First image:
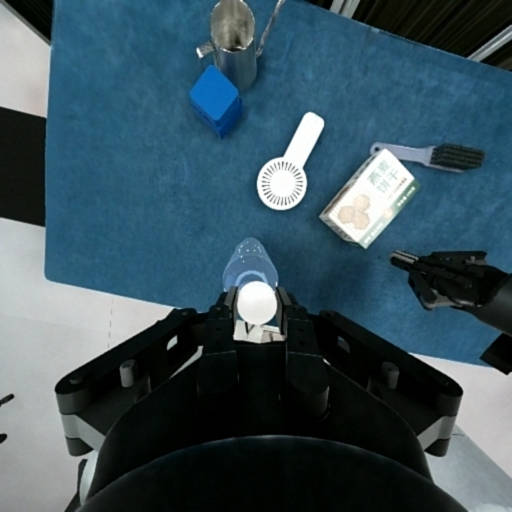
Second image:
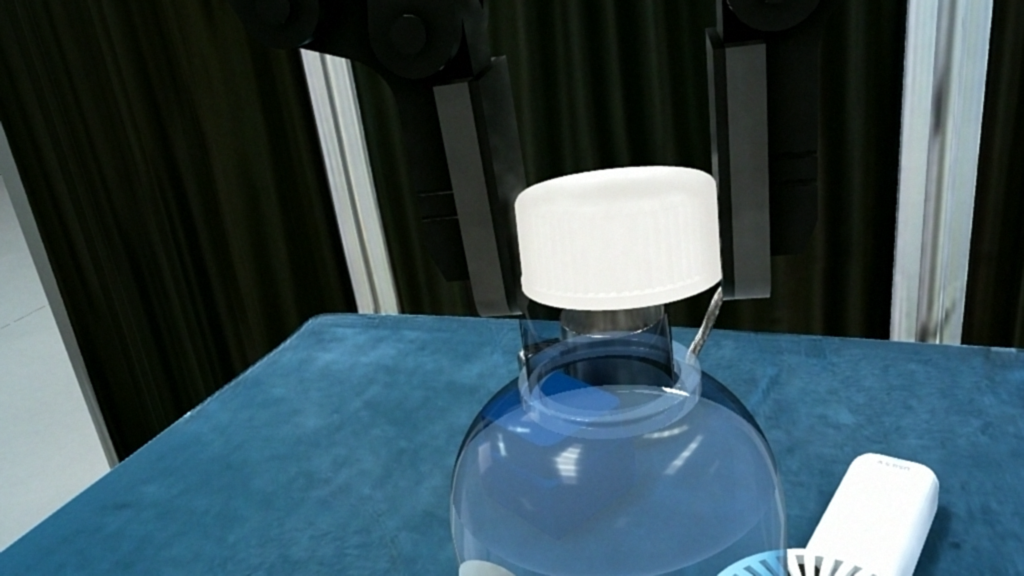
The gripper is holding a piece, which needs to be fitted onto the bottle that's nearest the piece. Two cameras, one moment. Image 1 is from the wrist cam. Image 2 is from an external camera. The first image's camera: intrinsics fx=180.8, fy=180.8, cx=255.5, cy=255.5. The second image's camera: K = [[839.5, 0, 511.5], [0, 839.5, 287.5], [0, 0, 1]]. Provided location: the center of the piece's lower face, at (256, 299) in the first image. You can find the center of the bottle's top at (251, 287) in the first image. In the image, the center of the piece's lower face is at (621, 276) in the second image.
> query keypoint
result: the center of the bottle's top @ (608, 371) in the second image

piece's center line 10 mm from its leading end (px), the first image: (257, 303)
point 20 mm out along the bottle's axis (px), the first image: (252, 295)
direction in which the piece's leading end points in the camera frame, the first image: [-0.02, -0.09, 1.00]
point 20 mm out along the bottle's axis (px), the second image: (597, 265)
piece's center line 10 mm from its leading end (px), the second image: (616, 215)
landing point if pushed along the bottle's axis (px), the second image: (630, 382)
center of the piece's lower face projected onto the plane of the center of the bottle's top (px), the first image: (256, 291)

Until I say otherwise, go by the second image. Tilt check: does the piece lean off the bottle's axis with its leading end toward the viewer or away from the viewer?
toward

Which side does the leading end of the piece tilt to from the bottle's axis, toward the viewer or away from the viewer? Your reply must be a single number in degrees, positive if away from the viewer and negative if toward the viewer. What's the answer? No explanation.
-6

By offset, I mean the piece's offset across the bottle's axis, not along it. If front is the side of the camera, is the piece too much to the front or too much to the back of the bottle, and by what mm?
Too much to the front, 4.5 mm.

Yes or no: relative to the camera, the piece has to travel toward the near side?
No

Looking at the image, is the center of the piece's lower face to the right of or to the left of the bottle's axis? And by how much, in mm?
3.6 mm right

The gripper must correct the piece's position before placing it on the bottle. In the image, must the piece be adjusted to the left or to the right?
To the left

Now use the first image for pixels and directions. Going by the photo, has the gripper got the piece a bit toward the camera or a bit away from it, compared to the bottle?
A bit away from the camera, 4.4 mm.

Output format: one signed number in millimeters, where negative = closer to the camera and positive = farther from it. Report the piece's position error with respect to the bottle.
4.4

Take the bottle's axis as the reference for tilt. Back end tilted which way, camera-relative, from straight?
Toward the camera.
